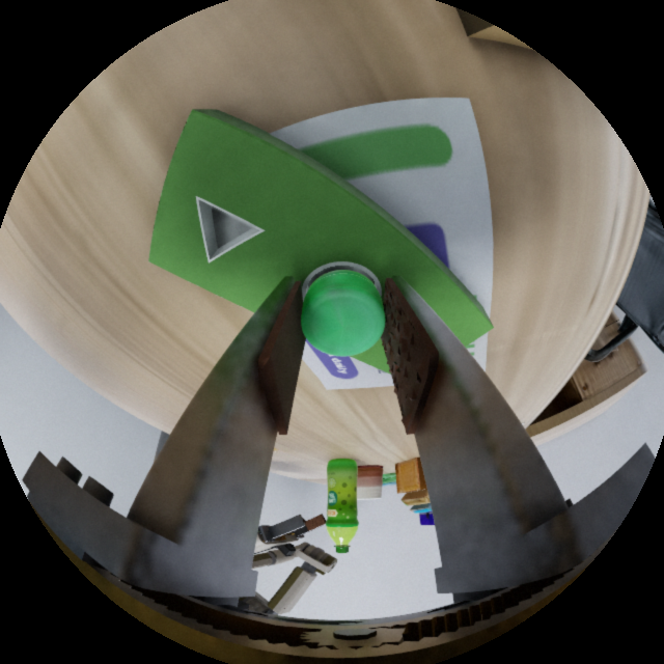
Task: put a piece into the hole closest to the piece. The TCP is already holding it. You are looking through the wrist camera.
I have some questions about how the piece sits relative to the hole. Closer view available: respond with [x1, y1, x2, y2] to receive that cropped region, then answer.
[260, 230, 420, 390]
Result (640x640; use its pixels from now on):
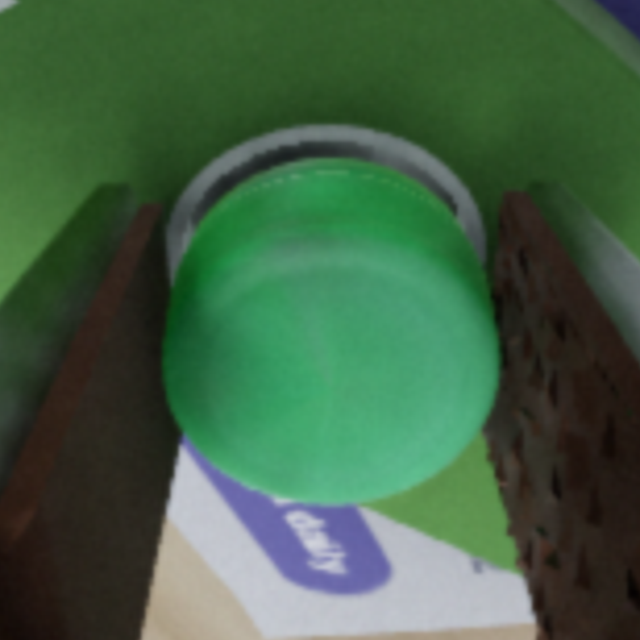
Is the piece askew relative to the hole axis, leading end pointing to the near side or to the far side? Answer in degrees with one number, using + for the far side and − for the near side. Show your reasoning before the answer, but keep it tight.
If it were straight, the piece would be seen about 42° from end-on
It's seen about 31° from end-on
Its rear end leans 42 - 31 = 11° to the near side, so its leading end points to the far side
So: +11
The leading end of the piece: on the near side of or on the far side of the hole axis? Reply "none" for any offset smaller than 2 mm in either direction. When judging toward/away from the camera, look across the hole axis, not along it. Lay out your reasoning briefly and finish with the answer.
Leading end at x=329, y=294, hole at x=325, y=261
Gap along the axis ≈ 9.8 mm
Pushed straight in, it lands at x=327, y=232
Its miss has a component of 28.8 px to the near side
Scale that way ≈ 7.28 px/mm
Offset = 28.8 / 7.28 = 4.0 mm
So: near side
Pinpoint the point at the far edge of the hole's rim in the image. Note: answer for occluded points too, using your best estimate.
x=328, y=361
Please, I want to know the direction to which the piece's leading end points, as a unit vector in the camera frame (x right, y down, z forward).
[0.02, -0.62, 0.79]
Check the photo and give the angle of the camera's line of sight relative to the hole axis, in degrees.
40
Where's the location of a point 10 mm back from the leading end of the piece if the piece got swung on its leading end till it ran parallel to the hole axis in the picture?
x=332, y=369
